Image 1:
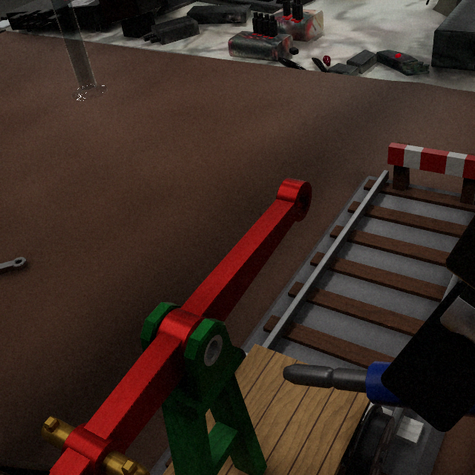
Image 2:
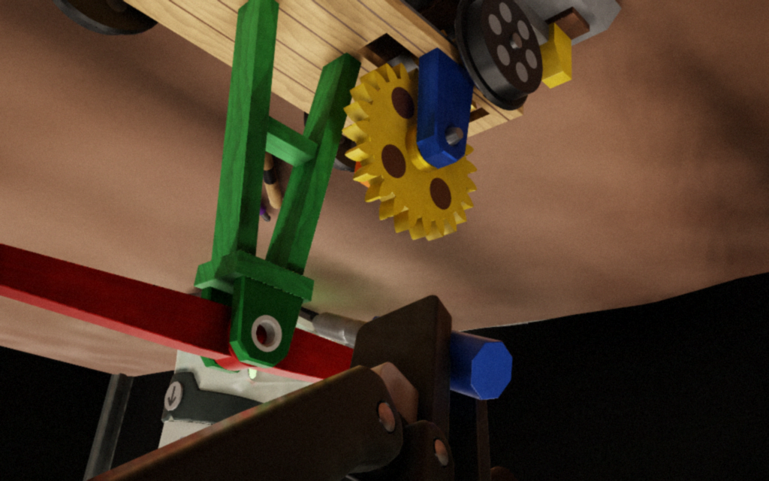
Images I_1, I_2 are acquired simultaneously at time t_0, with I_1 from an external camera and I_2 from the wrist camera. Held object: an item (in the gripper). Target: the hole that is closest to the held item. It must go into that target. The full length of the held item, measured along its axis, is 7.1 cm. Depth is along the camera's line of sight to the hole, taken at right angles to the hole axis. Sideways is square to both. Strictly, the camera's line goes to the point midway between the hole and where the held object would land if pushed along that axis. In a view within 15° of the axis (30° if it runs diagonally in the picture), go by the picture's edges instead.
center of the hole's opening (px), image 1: (213, 350)
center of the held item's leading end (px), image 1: (286, 372)
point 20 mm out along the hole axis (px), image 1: (260, 369)
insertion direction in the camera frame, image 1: [-0.85, -0.24, 0.47]
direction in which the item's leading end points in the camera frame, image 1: [-0.81, 0.05, 0.59]
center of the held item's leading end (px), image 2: (318, 322)
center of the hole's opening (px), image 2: (266, 333)
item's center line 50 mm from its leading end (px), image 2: (426, 352)
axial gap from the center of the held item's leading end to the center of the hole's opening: 2.93 cm
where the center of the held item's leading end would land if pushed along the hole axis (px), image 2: (261, 335)
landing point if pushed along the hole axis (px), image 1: (215, 344)
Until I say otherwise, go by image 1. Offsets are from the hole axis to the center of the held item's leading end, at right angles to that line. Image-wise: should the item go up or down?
Down
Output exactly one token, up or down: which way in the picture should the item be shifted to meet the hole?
down
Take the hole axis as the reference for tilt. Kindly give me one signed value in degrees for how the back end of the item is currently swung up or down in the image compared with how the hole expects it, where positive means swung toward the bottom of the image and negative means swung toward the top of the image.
-13°
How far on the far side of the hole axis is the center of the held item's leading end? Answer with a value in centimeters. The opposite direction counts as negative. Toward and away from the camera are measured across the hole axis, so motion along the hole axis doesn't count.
0.02
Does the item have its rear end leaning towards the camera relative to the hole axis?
yes
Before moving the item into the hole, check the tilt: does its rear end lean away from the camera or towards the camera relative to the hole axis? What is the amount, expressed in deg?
towards, 13 degrees
